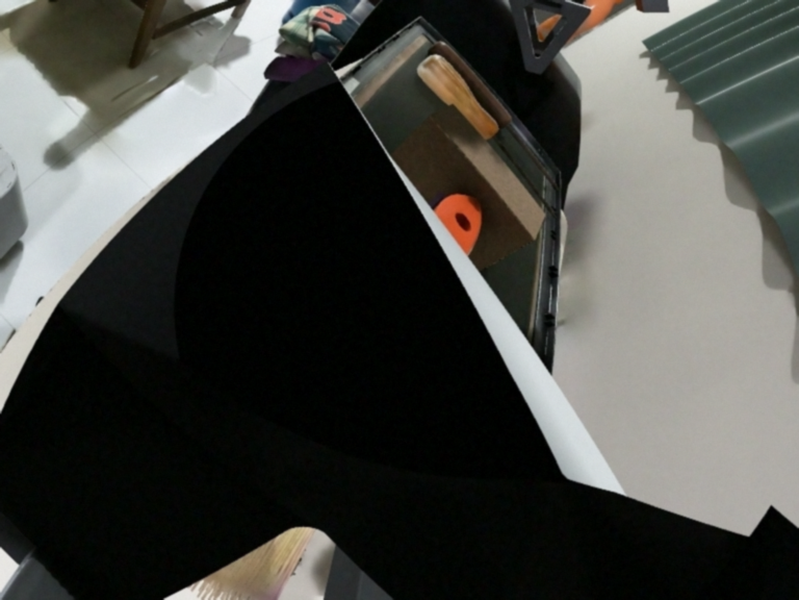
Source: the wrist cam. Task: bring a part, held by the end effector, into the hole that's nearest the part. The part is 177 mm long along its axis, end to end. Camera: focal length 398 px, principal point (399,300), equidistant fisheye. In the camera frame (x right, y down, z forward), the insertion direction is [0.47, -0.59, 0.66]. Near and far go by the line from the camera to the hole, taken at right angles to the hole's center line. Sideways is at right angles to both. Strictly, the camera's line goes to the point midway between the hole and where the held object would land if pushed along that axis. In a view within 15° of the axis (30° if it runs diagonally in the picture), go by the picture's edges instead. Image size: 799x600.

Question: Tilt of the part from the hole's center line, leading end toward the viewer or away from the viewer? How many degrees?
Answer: toward, 1°
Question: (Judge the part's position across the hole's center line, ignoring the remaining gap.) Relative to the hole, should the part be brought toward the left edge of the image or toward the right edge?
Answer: It should be brought toward the left edge.
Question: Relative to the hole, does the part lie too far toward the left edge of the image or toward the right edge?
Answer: It lies too far toward the right edge.
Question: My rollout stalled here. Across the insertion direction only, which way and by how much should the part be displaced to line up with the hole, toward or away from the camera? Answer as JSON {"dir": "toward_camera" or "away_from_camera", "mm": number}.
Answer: {"dir": "away_from_camera", "mm": 15.3}
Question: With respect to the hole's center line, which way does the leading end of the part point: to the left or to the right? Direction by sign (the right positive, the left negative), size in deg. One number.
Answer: 1
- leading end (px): (473,204)
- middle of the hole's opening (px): (451,221)
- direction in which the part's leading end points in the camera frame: [0.49, -0.58, 0.65]
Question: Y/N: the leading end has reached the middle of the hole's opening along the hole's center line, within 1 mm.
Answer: yes
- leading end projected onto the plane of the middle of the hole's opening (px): (473,204)
